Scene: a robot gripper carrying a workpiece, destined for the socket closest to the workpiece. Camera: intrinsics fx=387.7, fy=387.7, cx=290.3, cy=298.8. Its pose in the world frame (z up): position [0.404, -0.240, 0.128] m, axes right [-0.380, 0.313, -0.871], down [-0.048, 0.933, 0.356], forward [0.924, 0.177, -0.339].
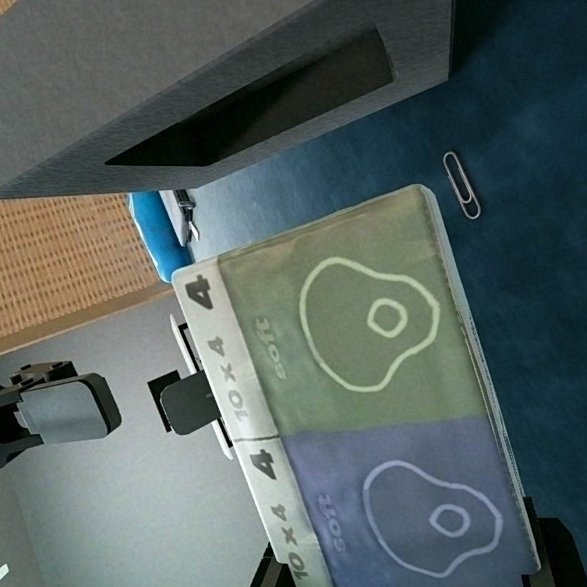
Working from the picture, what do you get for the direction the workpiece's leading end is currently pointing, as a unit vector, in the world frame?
[0.06, -1.00, -0.01]

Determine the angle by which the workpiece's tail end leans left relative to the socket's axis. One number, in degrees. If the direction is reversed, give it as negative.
-1

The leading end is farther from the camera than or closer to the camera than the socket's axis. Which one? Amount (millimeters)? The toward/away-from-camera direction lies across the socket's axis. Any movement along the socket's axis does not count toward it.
closer, 0.2 mm

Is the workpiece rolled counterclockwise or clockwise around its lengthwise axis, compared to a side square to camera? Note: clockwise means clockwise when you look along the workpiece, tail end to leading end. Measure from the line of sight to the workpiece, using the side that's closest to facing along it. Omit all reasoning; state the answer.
counterclockwise

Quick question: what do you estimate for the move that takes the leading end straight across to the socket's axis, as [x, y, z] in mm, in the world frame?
[1.5, 0.0, 2.9]

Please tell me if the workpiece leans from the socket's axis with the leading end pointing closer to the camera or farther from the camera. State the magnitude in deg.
farther, 3°

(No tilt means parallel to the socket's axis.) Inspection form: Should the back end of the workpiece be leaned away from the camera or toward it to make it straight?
The back end should be leaned 3° away from the camera.

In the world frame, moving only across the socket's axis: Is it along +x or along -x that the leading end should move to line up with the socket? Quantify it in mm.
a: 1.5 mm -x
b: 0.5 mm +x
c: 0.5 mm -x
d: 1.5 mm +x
d

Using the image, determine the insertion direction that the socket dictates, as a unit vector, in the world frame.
[0.00, -1.00, 0.00]

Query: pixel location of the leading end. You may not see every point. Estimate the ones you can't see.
[304, 226]

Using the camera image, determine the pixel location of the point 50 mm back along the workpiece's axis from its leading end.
[354, 375]

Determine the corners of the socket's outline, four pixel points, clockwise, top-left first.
[97, 164], [371, 17], [400, 78], [204, 167]

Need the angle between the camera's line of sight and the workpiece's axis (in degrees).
87°

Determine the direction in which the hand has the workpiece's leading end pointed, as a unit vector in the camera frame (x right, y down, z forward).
[-0.32, -0.94, -0.12]

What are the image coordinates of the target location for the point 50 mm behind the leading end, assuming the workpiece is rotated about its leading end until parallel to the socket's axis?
[351, 372]

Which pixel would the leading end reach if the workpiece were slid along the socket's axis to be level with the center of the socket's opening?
[269, 115]

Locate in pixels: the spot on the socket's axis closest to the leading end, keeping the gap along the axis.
[294, 229]
